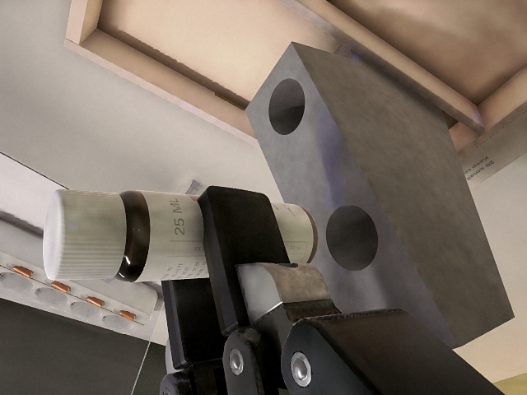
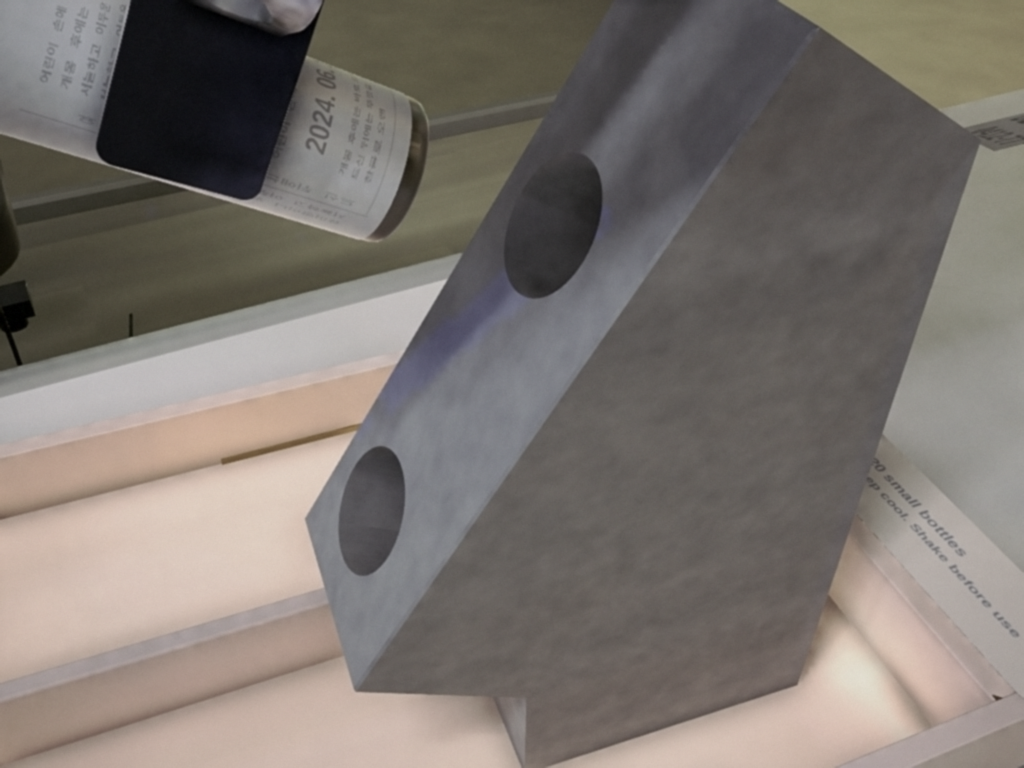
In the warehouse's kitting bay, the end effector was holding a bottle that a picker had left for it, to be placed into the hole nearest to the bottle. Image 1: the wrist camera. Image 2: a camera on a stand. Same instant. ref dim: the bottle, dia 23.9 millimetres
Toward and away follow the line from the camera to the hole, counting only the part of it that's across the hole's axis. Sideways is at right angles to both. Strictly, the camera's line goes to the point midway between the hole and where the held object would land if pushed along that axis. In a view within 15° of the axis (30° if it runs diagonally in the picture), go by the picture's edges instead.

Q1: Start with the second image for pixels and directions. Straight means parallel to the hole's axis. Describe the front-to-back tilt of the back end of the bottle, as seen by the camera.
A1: Leaning away from the camera
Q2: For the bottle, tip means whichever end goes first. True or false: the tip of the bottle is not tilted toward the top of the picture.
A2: False
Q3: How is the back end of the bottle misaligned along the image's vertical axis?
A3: Tilted down
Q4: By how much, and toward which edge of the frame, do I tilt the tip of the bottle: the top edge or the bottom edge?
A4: 3° toward the bottom edge
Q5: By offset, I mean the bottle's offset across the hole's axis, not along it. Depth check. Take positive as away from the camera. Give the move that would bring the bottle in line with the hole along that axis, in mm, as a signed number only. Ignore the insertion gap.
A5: -2
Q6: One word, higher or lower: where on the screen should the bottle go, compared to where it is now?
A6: higher
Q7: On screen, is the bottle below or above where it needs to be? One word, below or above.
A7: below
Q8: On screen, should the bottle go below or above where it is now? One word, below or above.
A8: above
